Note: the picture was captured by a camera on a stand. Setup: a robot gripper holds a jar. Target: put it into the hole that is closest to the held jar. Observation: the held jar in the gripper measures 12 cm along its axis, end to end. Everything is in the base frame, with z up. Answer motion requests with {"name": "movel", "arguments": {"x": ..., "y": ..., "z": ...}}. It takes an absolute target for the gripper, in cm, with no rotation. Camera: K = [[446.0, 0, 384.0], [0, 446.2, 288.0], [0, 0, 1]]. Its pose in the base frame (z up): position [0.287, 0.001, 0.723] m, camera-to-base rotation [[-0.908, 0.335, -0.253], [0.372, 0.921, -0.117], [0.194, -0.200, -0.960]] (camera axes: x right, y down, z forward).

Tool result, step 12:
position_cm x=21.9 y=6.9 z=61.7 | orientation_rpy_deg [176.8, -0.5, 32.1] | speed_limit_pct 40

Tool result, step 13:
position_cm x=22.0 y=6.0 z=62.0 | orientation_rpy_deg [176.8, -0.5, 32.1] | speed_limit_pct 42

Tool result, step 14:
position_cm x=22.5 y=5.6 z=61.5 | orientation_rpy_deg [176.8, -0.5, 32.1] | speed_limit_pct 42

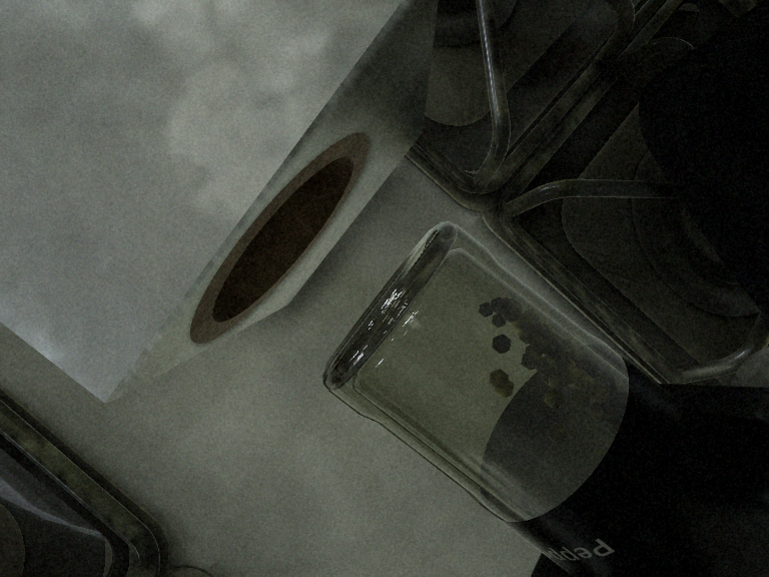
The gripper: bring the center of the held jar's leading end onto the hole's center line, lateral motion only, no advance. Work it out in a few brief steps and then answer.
Now at x=22.5 y=5.6 z=61.5
Move by x=0.1 y=0.1 z=-0.8
x: 22.5 + 0.1 = 22.6
y: 5.6 + 0.1 = 5.7
z: 61.5 - 0.8 = 60.7
So: {"name": "movel", "arguments": {"x": 22.6, "y": 5.7, "z": 60.7}}
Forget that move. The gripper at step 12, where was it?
x=21.9 y=6.9 z=61.7
